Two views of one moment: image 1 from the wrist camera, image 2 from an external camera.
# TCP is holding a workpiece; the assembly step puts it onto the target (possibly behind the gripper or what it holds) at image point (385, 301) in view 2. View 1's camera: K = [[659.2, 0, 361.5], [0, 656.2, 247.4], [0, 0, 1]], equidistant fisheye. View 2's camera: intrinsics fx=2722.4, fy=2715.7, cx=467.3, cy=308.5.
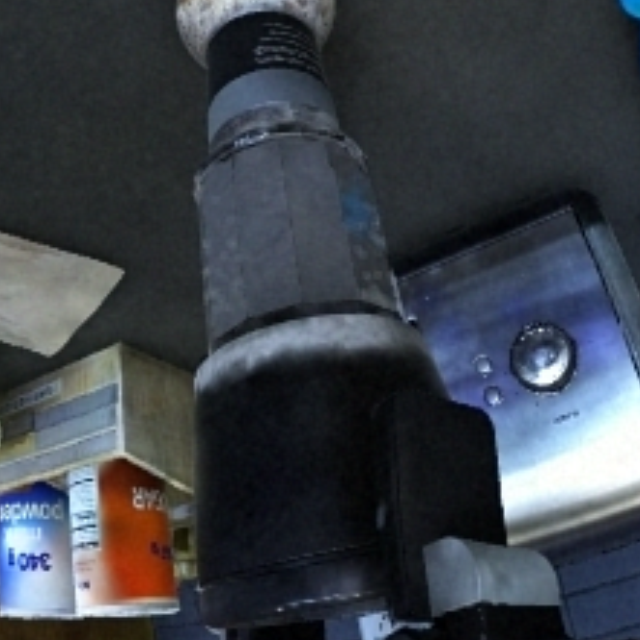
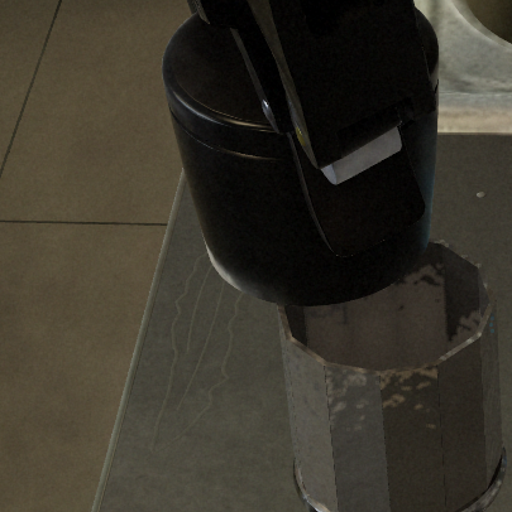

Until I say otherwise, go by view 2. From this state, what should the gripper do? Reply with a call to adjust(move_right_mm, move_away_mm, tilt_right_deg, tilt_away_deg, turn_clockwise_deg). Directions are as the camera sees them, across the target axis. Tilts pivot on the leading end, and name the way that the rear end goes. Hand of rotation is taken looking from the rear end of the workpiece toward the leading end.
adjust(13.6, -9.8, 0, -1, 0)
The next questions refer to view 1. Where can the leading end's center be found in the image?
(311, 367)
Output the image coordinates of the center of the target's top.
(309, 348)
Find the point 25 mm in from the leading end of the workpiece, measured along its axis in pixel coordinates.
(332, 479)
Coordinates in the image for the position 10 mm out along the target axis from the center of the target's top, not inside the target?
(315, 386)
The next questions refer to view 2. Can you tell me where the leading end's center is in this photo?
(319, 238)
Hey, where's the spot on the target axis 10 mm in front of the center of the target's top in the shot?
(382, 267)
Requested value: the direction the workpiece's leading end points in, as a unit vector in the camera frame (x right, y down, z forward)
[0.04, 0.76, 0.64]
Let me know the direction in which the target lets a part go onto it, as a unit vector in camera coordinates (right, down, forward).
[0.04, 0.76, 0.65]
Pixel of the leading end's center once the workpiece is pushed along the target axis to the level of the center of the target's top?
(323, 278)
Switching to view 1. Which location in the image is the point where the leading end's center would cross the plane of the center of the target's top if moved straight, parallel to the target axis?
(303, 318)
